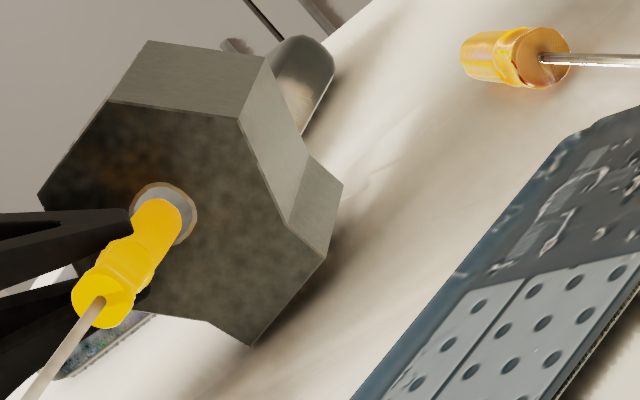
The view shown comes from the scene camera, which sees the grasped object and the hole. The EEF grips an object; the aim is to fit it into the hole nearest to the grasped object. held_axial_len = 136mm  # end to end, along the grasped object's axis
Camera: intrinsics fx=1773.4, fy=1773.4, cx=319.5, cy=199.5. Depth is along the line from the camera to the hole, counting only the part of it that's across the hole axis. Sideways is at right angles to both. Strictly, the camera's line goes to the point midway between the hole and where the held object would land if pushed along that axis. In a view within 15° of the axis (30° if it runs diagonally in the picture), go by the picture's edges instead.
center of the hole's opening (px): [162, 214]
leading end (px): [160, 218]
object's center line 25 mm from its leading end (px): [133, 256]
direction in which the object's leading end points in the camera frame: [0.16, -0.33, 0.93]
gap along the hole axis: 1.8 mm
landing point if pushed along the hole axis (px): [162, 215]

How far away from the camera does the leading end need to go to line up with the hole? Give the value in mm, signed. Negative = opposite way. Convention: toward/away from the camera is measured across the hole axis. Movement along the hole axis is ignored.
-0.2

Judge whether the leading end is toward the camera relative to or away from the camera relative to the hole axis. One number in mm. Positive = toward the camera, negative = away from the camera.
-0.2

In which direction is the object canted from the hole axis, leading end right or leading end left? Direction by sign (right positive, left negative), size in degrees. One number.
4

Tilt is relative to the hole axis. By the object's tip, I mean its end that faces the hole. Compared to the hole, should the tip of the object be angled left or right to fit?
Left.
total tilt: 4°
